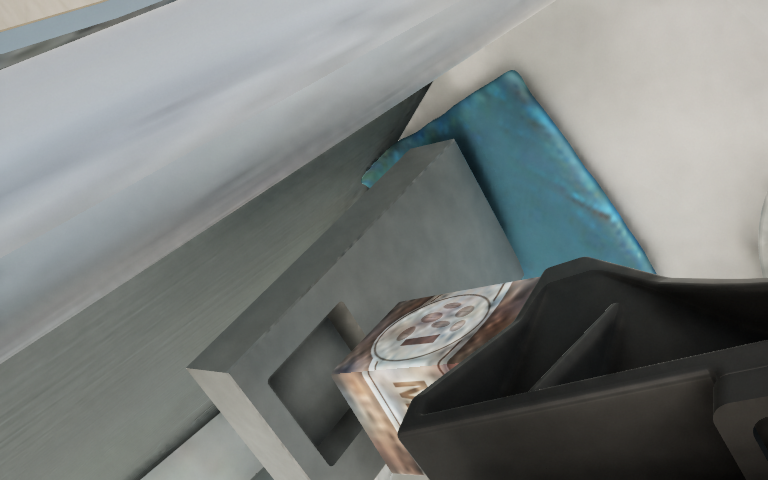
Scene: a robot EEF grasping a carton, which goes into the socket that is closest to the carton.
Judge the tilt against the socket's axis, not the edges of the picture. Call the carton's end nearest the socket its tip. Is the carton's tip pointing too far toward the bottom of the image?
Yes

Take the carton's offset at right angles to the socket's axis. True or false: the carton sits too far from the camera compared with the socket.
True

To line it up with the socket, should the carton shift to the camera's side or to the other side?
the camera's side

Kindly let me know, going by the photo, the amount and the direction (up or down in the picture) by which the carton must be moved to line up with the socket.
Down, 1.4 mm

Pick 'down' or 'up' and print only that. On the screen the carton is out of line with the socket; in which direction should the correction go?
down

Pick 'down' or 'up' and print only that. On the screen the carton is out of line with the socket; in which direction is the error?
up

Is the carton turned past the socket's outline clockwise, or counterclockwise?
clockwise

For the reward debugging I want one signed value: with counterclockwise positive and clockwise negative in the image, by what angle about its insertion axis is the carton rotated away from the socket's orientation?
-6°
